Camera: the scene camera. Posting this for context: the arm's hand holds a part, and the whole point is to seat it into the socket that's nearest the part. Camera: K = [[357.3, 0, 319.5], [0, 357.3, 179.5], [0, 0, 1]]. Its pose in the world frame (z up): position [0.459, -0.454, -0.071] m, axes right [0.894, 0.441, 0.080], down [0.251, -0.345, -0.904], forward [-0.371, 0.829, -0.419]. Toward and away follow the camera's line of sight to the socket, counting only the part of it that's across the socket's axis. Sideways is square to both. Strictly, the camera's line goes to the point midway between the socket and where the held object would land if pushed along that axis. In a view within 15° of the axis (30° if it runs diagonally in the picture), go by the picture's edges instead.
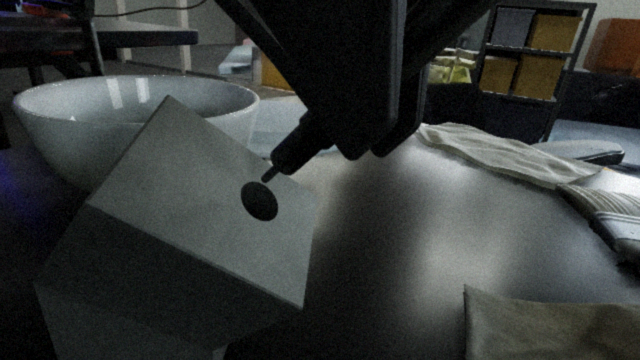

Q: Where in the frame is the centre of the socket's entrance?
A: (260, 201)
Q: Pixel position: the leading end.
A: (262, 180)
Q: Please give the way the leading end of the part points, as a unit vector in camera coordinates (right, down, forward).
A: [-0.64, 0.52, 0.57]
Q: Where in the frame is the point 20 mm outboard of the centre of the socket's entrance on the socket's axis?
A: (306, 163)
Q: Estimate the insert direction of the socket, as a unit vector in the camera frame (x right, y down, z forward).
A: [-0.66, 0.49, 0.56]
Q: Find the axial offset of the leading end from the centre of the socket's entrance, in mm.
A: 5.9
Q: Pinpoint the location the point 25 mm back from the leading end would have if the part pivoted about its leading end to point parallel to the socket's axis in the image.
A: (326, 126)
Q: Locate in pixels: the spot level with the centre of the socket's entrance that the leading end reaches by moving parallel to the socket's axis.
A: (250, 191)
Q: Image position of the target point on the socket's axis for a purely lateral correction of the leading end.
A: (272, 190)
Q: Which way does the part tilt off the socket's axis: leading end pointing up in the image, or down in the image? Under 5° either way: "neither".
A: neither
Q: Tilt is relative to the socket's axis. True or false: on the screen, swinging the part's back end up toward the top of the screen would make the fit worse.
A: True
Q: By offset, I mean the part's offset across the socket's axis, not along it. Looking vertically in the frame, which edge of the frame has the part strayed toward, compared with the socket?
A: The top edge
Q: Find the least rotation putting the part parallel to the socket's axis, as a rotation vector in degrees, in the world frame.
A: [0, 2, 0]
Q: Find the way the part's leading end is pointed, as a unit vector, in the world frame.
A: [-0.65, 0.01, -0.76]
